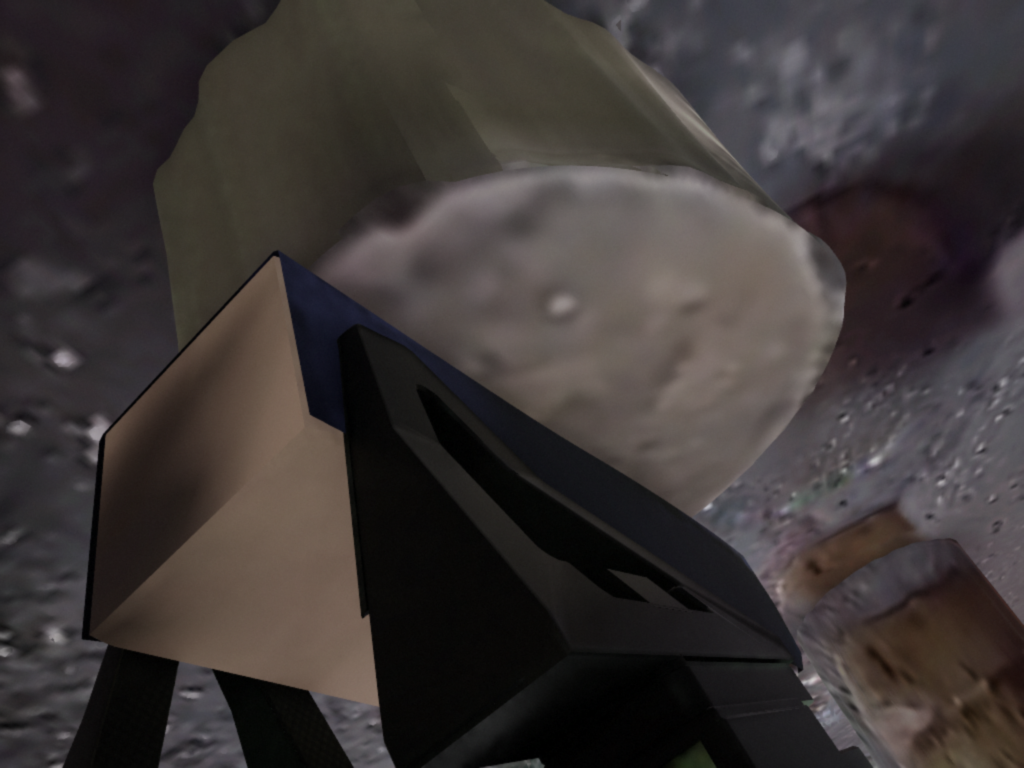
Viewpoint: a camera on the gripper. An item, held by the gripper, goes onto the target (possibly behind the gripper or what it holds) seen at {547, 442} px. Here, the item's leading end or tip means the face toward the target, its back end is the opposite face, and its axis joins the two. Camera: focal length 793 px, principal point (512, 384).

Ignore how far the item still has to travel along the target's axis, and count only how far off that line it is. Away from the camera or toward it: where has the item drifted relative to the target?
Away from it
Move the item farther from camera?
No
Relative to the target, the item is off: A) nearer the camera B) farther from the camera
B
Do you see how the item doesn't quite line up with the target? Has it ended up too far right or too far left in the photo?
It's ended up too far left.
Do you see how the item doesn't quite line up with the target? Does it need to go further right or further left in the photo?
It needs to go further right.
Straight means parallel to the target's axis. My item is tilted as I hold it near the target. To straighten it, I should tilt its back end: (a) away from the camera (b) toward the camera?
a
